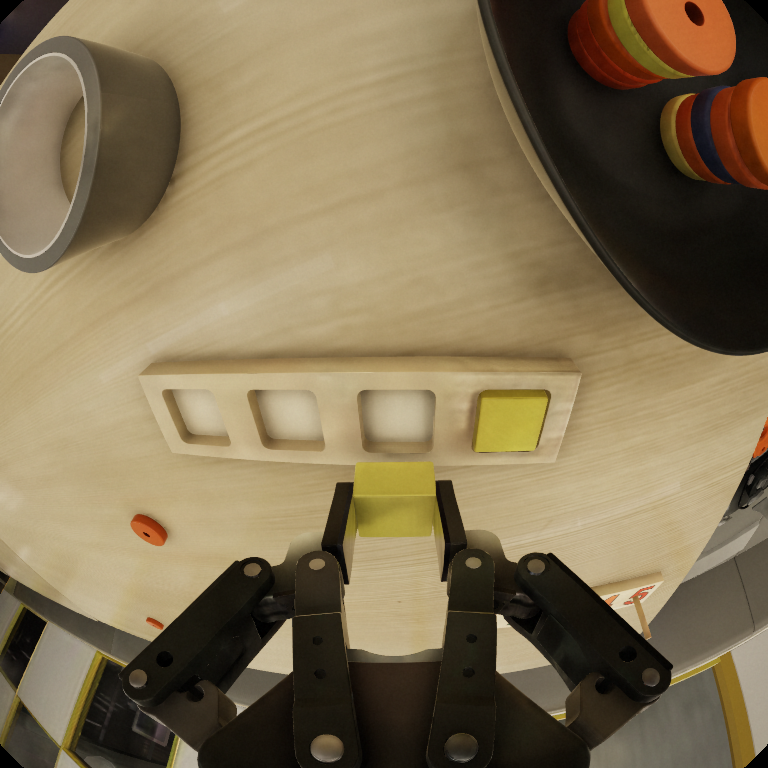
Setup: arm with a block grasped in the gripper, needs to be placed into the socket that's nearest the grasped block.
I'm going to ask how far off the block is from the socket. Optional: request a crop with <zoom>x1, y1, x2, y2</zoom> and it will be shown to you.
<zoom>280, 340, 490, 550</zoom>
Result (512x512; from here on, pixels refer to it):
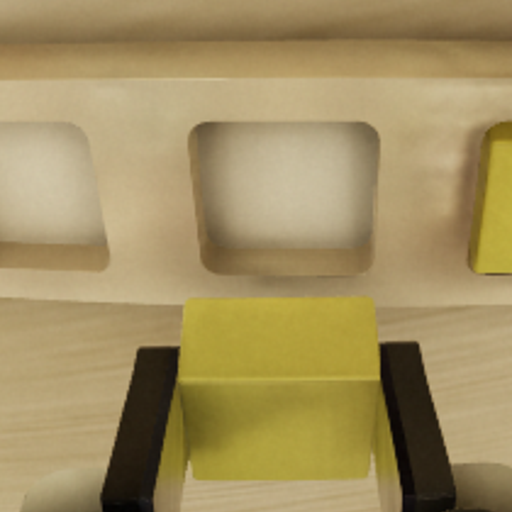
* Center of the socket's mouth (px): [285, 204]
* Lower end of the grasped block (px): [279, 352]
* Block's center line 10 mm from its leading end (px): [280, 399]
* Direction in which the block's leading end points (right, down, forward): [0.01, -0.59, 0.81]
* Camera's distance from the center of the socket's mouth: 16.2 cm
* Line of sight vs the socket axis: 38.9°
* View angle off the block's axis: 51.7°
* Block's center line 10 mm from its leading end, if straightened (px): [276, 397]
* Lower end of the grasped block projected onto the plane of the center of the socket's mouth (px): [285, 263]
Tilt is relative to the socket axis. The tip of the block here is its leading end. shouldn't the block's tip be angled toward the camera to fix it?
no
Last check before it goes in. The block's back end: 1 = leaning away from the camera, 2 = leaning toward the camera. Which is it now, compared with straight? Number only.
1
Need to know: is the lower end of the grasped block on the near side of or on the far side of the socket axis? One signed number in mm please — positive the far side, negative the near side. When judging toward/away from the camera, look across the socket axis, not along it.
14
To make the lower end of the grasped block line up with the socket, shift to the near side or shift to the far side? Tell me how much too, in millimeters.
Near side, 14 mm
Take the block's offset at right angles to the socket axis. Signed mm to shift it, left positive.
1 mm
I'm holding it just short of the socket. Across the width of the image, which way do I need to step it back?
To the left.
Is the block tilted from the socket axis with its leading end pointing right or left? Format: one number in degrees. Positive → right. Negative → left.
-3.4
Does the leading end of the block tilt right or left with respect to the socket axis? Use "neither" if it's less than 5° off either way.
neither
